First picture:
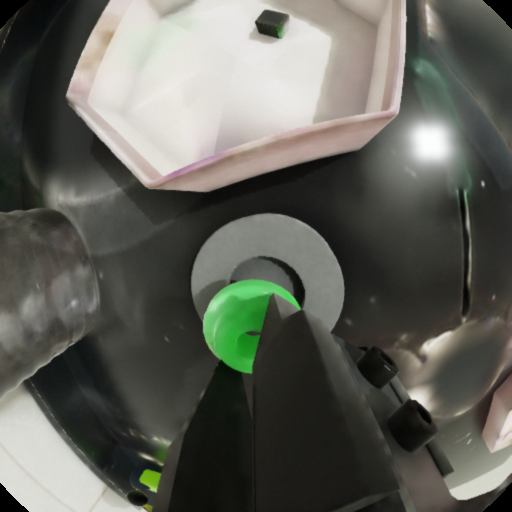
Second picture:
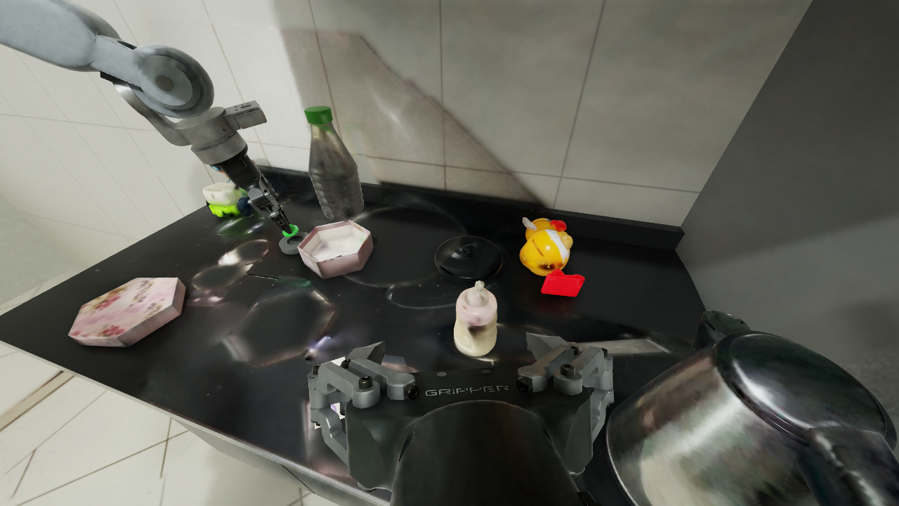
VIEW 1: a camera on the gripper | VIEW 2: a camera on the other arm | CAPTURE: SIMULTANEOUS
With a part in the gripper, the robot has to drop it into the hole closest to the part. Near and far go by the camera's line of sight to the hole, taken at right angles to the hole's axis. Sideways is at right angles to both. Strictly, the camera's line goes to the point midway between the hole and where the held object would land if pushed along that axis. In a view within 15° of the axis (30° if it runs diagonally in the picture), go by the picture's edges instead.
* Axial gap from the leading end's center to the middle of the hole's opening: 2.27 cm
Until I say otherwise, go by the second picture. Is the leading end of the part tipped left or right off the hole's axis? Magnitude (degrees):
Right, 9°
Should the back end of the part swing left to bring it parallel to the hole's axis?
No
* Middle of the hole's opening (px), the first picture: (263, 296)
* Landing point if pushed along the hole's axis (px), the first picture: (264, 298)
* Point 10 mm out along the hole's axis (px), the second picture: (293, 236)
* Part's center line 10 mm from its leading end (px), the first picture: (253, 340)
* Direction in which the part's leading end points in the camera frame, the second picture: [0.11, 0.67, 0.73]
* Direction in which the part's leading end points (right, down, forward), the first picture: [0.02, -0.25, 0.97]
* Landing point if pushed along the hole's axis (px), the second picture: (294, 240)
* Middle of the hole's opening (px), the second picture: (295, 240)
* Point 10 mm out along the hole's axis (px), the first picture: (259, 306)
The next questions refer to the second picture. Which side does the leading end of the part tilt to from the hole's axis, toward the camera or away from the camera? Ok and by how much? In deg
Away, 4°
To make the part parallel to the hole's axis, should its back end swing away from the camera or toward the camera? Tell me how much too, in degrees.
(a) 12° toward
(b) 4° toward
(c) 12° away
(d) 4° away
d
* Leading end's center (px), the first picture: (254, 323)
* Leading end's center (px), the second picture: (291, 231)
